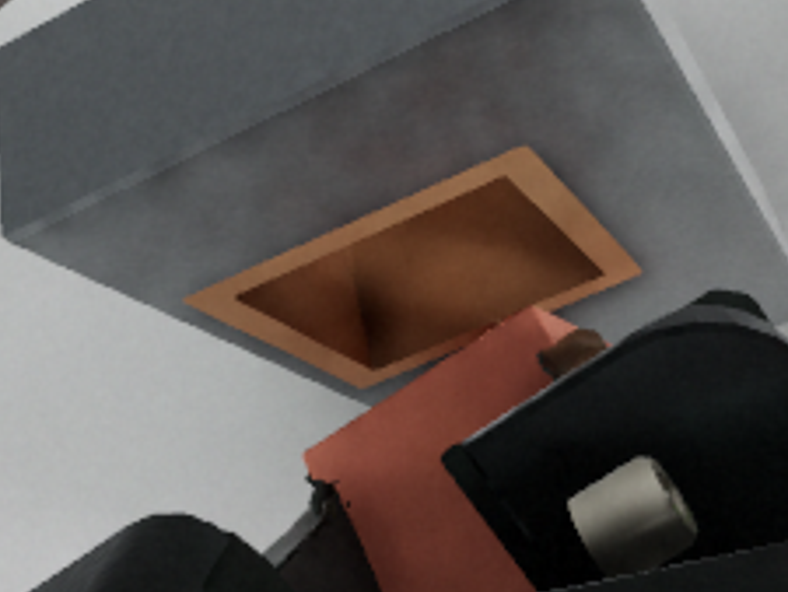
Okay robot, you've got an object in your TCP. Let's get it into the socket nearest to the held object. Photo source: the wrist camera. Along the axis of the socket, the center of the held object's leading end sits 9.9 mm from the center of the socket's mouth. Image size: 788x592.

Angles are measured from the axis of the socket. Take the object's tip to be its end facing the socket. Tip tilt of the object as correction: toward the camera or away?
As correction, the tip should be tilted 3° away from the camera.

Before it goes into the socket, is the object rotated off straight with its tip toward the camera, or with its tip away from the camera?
It's rotated with its tip toward the camera.

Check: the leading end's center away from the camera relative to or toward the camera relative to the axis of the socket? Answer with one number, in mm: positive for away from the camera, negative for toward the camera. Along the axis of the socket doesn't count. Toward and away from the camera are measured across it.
+14.3

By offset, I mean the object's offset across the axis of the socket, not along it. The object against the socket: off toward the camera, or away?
away

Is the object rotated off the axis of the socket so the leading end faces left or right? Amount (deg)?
left, 12 degrees

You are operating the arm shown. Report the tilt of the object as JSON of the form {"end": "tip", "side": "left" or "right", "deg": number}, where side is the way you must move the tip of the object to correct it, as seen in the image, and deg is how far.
{"end": "tip", "side": "right", "deg": 12}
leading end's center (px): [467, 393]
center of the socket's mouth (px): [431, 285]
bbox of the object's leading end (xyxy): [298, 302, 612, 466]
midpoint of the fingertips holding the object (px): [492, 463]
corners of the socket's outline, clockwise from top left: [230, 297], [505, 174], [606, 275], [373, 371]
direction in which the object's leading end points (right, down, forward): [-0.44, -0.78, 0.45]
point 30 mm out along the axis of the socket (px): [492, 519]
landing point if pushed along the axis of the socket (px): [449, 326]
